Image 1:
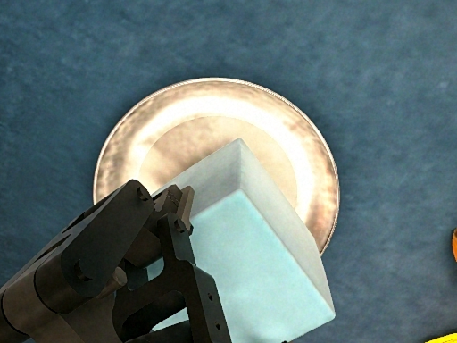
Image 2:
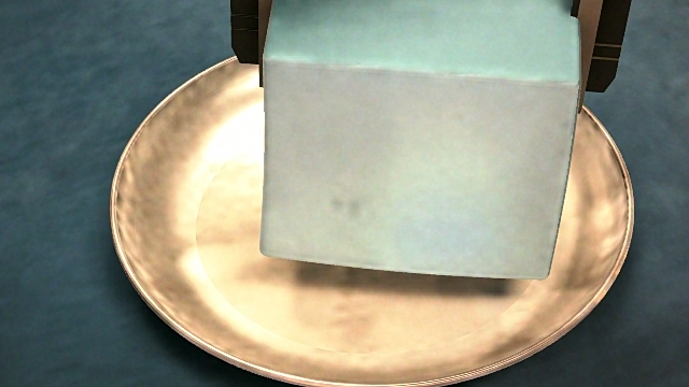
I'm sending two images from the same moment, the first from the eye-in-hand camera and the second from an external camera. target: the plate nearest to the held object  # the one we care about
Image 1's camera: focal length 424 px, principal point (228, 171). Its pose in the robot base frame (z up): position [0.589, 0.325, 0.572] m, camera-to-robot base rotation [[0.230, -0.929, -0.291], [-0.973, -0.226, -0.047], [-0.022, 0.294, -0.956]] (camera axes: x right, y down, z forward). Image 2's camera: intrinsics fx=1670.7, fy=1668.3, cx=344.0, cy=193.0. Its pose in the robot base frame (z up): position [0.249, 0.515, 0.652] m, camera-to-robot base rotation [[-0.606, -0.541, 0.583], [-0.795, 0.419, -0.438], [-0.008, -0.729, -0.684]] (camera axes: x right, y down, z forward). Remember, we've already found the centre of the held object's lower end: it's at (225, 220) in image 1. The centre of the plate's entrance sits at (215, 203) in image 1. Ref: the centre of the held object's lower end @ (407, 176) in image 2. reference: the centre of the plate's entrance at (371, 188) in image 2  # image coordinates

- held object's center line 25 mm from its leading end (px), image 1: (222, 243)
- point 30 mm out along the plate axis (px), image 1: (212, 226)
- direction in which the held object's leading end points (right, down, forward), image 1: [0.04, -0.35, 0.94]
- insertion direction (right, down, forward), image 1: [0.02, -0.29, 0.96]
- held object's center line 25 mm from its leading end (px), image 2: (413, 106)
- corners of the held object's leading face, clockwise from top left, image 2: (284, 76), (546, 96), (547, 287), (254, 263)
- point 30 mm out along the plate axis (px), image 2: (371, 101)
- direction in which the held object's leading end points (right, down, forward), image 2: [-0.03, 0.69, 0.72]
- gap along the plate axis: 5.1 mm
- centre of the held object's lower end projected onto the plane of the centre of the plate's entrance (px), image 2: (407, 190)
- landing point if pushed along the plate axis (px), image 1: (225, 216)
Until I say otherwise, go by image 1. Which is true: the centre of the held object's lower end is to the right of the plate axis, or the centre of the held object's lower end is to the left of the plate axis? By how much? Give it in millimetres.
right, 6.3 mm
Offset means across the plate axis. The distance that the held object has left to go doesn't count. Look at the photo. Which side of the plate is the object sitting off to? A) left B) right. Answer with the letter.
B
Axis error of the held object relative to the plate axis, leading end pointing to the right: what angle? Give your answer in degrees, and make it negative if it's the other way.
1
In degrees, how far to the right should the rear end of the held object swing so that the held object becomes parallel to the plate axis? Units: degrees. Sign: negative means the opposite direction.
1
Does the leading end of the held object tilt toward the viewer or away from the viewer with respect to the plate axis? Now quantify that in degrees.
toward, 3°
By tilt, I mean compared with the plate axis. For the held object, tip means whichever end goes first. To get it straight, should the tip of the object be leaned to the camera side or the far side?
Lean it 3° to the far side.
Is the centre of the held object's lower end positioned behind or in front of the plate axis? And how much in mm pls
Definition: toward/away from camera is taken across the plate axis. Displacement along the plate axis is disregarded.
behind, 7.3 mm
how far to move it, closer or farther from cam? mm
closer, 7.3 mm
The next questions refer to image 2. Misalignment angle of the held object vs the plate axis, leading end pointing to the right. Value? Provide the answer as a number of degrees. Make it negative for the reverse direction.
-2
